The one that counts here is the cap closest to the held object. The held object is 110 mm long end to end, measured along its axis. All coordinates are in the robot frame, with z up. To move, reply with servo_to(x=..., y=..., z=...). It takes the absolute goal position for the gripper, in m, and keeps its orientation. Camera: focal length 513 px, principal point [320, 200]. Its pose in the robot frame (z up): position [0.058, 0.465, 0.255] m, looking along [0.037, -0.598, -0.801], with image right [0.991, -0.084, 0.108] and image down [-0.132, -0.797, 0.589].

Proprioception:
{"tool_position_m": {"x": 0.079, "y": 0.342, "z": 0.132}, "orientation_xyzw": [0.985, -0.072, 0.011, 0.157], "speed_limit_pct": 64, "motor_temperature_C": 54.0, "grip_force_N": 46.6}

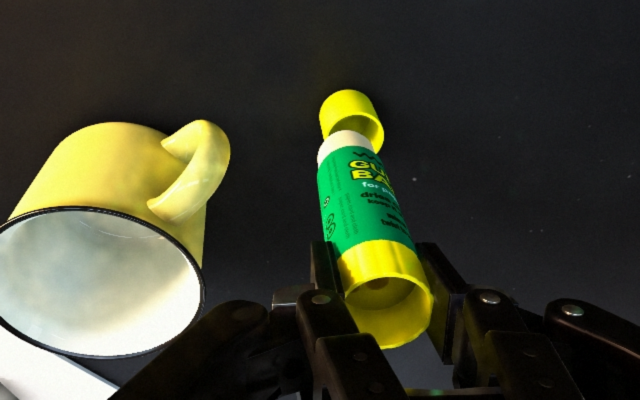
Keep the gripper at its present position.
servo_to(x=0.079, y=0.342, z=0.132)

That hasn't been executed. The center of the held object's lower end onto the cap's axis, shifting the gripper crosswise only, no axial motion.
servo_to(x=0.086, y=0.338, z=0.132)
